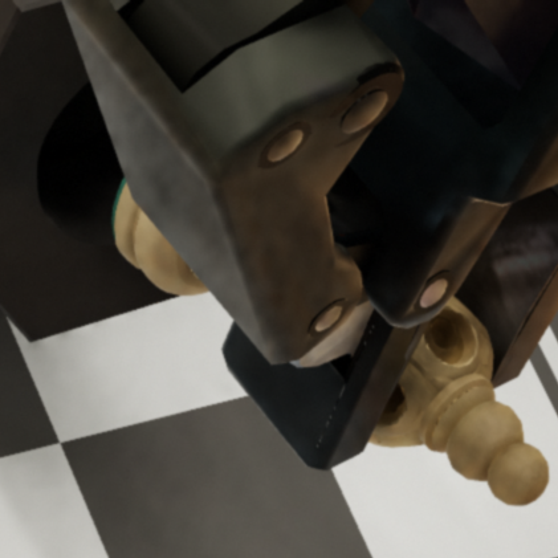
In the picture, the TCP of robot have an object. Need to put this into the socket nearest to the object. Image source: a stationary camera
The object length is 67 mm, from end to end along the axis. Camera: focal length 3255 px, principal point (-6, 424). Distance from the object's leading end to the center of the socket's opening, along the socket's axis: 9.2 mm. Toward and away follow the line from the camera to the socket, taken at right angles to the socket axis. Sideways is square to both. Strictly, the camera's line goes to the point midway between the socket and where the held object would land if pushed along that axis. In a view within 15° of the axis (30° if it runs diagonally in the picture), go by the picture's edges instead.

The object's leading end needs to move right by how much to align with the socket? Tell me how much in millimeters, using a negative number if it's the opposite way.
-4
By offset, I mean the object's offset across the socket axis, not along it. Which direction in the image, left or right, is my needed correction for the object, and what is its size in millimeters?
Left, 4 mm
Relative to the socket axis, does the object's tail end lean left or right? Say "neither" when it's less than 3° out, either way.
Right
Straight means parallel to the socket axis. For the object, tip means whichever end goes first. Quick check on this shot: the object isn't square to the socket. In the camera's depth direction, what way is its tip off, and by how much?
Toward the camera, 15°
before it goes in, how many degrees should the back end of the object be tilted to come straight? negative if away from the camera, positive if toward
+15°
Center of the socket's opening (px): (133, 152)
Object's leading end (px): (189, 173)
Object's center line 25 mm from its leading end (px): (313, 286)
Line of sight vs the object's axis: 59°
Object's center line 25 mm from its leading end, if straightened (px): (278, 277)
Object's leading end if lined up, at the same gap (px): (164, 188)
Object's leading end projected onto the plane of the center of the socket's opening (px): (158, 137)
